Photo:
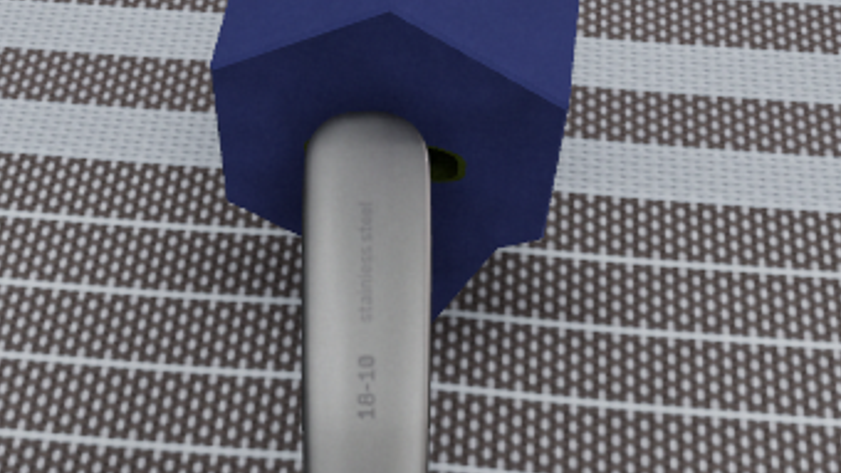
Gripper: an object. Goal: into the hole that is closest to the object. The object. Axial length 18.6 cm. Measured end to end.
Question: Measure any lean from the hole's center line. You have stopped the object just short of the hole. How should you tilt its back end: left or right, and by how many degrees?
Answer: Left, 9°
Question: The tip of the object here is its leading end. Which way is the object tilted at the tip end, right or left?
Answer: Left
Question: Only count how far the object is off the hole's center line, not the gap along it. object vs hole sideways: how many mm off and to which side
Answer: 2.8 mm, left
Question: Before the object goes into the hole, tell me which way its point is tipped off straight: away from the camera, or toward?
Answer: Toward
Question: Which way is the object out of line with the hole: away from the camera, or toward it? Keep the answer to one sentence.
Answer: It is out of line toward the camera.
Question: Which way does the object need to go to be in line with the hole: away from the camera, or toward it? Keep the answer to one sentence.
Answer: It needs to go away from the camera.
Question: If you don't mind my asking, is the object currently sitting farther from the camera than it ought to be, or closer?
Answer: closer
